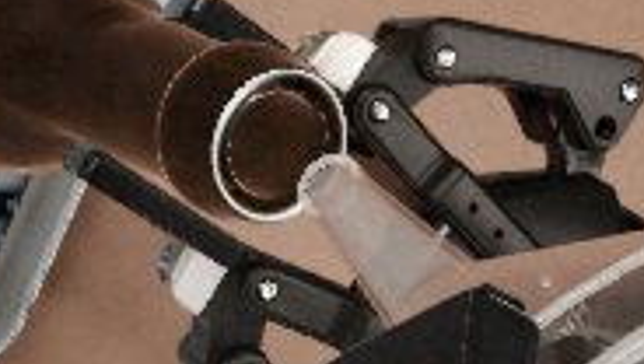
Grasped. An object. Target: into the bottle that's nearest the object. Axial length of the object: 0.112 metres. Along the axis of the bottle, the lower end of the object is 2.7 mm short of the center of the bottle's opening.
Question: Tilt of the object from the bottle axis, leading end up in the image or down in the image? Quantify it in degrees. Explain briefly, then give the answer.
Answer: Leading end at [327, 184]
30 mm back along its center line: [403, 266]
If it were straight, that would be at [430, 229]
The difference has a component of 44.5 px down in the image
At about 6.3 px/mm, that's 44.5 / 6.3 = 7.1 mm
Its back end leans asin(7.1 / 30) = 14° that way, so its leading end points up in the image
Answer: Up, 14 degrees
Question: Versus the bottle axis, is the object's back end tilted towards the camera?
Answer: Yes
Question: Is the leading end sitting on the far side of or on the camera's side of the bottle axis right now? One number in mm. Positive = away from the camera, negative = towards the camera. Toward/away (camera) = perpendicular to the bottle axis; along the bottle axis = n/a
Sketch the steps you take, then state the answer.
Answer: Leading end at [327, 184], bottle at [280, 146]
Gap along the axis ≈ 2.7 mm
Pushed straight in, it lands at [319, 180]
Its miss has a component of 49.9 px away from the camera
Scale that way ≈ 4.6 px/mm
Offset = 49.9 / 4.6 = 10.8 mm
Answer: 10.8
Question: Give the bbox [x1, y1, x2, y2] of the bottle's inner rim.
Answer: [229, 90, 328, 201]
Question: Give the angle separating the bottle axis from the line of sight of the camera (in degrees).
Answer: 34 degrees
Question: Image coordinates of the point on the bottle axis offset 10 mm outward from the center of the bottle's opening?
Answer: [310, 159]
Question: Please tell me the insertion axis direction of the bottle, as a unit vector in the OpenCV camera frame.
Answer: [-0.48, -0.29, 0.83]
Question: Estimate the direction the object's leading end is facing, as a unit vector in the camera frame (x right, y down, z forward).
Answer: [-0.34, -0.48, 0.81]
